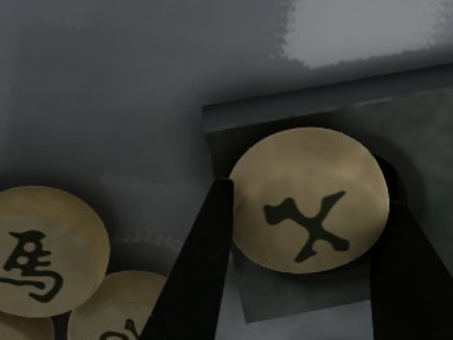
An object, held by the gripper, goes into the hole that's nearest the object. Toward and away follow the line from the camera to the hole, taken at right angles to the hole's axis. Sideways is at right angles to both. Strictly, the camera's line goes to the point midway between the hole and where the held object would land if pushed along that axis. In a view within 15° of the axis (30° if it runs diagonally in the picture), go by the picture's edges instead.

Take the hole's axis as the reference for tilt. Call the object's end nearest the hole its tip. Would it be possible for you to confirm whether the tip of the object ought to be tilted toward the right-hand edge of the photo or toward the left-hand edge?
It ought to be tilted toward the left-hand edge.
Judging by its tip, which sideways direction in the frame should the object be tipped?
Left
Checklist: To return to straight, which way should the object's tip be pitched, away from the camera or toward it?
The tip should be pitched 10° away from the camera.
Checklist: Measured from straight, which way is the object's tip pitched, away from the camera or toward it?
The tip is pitched 10° toward the camera.
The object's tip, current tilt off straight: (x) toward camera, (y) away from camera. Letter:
x
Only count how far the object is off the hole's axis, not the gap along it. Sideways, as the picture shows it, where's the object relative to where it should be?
Too far left
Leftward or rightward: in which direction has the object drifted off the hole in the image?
Leftward
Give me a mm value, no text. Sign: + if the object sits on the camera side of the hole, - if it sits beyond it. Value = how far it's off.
15.7
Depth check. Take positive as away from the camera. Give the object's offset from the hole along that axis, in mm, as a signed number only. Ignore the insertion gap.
-15.7
